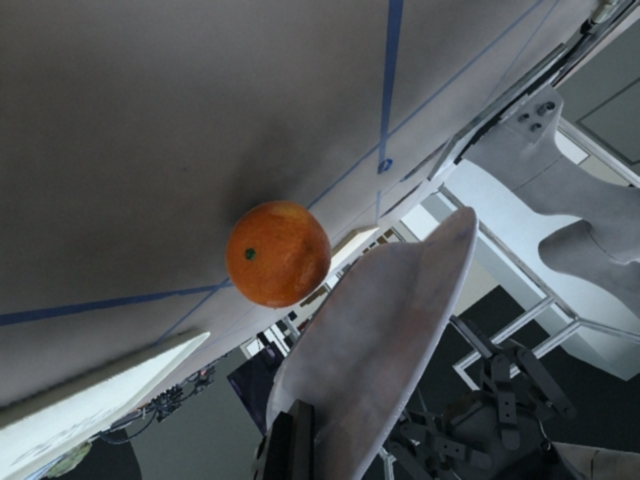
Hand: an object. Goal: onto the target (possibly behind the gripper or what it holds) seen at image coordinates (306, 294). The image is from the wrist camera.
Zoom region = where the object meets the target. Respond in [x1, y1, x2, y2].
[210, 220, 430, 440]
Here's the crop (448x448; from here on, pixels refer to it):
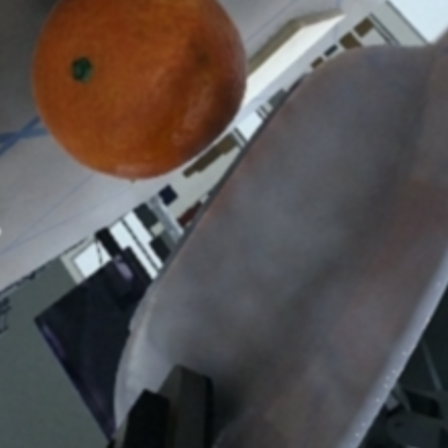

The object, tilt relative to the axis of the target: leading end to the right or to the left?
left

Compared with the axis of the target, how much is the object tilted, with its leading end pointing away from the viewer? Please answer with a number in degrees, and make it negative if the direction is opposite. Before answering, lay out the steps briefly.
If it were straight, the object would be seen about 92° from end-on
It's seen about 86° from end-on
Its back end leans 92 - 86 = 6° toward the viewer, so its leading end points away from the viewer
Answer: 6

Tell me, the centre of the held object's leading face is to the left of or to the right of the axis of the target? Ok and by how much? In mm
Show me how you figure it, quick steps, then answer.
Leading end at [227, 193], target at [196, 152]
Gap along the axis ≈ 17.9 mm
Pushed straight on, it lands at [196, 152]
Its miss has a component of 0.6 px to the left
Scale that way ≈ 2.81 px/mm
Offset = 0.6 / 2.81 = 0.2 mm
Answer: 0.2 mm left

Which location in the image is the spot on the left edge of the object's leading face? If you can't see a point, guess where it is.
[134, 326]

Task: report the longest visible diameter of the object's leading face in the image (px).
314

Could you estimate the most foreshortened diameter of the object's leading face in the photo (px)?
22

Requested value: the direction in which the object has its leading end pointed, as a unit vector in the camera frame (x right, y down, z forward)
[-0.81, -0.54, 0.24]

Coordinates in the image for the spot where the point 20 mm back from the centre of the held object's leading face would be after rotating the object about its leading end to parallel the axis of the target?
[263, 240]
